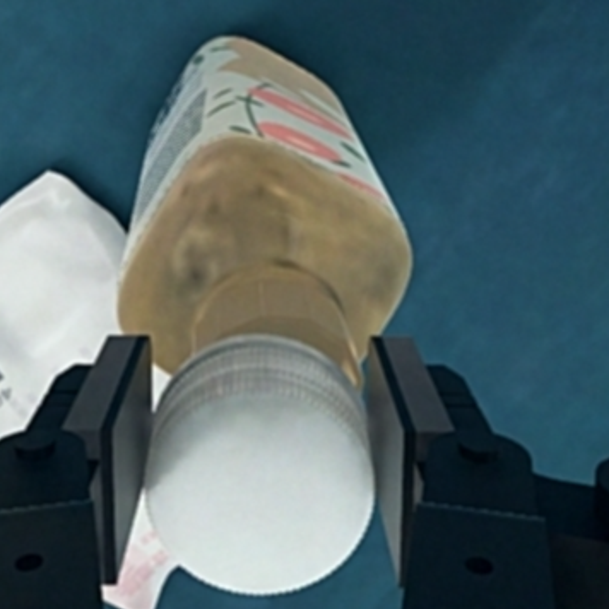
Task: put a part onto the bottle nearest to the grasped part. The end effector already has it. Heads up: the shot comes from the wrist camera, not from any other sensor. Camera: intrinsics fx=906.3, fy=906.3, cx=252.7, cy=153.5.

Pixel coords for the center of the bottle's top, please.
[276, 393]

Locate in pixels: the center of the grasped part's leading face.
[259, 434]

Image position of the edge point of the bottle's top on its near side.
[269, 315]

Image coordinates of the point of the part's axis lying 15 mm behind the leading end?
[259, 482]

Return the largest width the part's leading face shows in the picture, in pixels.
216 px

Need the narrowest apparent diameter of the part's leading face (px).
197 px

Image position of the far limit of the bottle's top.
[284, 466]

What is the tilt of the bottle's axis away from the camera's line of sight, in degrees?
33 degrees

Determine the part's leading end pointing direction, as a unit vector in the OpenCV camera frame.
[0.01, -0.20, 0.98]

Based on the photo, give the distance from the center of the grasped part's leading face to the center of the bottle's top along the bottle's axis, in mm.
9 mm

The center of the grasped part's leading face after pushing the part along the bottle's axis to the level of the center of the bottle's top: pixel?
[257, 404]

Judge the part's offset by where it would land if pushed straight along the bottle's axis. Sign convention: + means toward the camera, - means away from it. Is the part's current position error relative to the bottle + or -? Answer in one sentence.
The error is -.

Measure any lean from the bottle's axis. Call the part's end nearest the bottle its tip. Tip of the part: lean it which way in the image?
Left

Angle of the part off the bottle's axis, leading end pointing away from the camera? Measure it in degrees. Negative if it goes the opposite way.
6

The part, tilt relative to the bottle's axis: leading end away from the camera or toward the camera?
away

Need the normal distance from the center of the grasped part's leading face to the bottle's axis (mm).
4 mm
